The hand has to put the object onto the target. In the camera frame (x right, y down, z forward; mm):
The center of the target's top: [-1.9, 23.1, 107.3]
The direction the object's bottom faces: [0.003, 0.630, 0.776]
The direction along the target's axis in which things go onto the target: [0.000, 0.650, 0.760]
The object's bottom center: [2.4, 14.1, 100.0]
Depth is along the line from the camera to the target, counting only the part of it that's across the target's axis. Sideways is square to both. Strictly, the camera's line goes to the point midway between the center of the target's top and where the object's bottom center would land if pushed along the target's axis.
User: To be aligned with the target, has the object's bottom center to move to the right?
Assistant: No
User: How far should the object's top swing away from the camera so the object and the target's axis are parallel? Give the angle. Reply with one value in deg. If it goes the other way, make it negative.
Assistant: 1
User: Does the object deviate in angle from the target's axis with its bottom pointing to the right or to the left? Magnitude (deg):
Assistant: 0°
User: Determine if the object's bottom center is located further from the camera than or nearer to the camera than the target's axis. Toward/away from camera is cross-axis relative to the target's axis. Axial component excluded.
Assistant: Further
